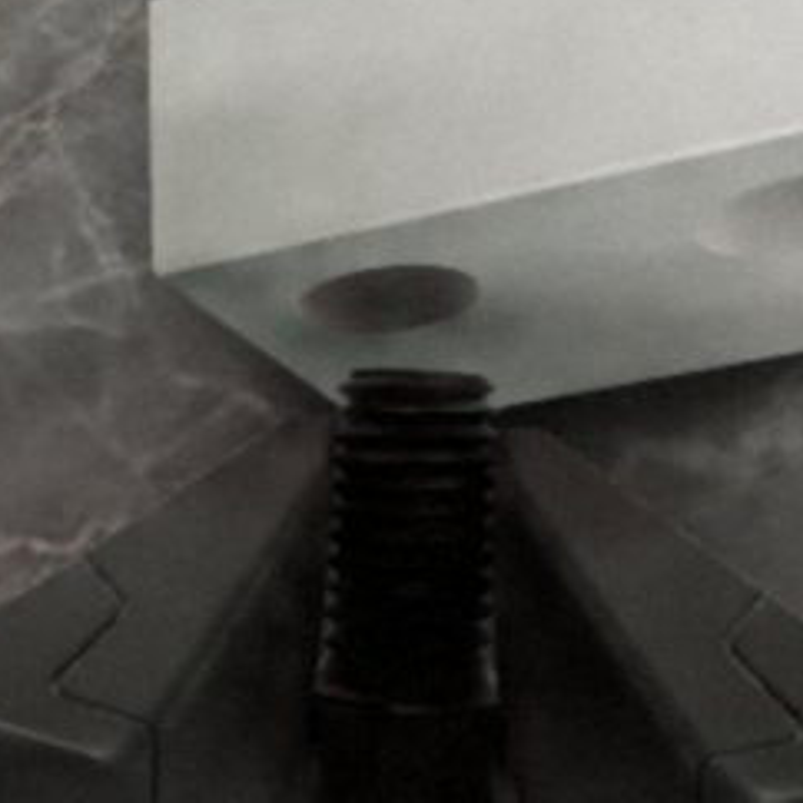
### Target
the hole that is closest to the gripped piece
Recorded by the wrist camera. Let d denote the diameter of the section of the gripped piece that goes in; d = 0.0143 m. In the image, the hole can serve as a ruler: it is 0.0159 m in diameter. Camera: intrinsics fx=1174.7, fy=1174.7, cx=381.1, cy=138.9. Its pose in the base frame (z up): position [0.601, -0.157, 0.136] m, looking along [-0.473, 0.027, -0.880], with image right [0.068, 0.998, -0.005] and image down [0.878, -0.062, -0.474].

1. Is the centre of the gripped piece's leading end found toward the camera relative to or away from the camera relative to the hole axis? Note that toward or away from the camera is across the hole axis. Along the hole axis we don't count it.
away

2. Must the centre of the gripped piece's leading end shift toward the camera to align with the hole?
yes

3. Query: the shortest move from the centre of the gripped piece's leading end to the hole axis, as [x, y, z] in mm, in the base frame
[0.1, -2.0, 4.8]

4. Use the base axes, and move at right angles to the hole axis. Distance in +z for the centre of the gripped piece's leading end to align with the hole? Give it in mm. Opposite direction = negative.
4.8

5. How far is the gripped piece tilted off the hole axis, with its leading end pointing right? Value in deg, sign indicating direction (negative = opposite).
10

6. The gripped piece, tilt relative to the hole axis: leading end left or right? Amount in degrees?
right, 10 degrees

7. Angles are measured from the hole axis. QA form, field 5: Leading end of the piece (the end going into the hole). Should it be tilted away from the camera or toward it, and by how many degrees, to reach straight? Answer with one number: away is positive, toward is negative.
13°

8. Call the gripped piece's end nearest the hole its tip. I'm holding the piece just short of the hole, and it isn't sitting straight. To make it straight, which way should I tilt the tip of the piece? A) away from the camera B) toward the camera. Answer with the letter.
A

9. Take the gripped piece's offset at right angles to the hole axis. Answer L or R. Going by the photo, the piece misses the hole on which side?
R

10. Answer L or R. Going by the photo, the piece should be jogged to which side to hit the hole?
L

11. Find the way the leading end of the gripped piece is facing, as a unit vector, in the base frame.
[-0.97, 0.12, 0.23]

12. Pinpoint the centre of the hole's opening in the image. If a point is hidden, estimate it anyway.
[389, 301]

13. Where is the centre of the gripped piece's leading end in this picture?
[418, 373]

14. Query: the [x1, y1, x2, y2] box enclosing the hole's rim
[296, 265, 481, 333]

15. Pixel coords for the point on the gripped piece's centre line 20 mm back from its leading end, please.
[406, 620]

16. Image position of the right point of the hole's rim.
[481, 290]

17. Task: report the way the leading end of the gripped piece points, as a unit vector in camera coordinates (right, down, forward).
[0.05, -0.97, 0.26]

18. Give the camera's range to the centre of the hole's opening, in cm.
10.1 cm

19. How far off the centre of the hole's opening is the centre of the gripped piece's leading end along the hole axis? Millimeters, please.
5.1 mm

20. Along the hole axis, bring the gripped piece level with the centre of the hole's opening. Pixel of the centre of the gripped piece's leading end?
[411, 318]
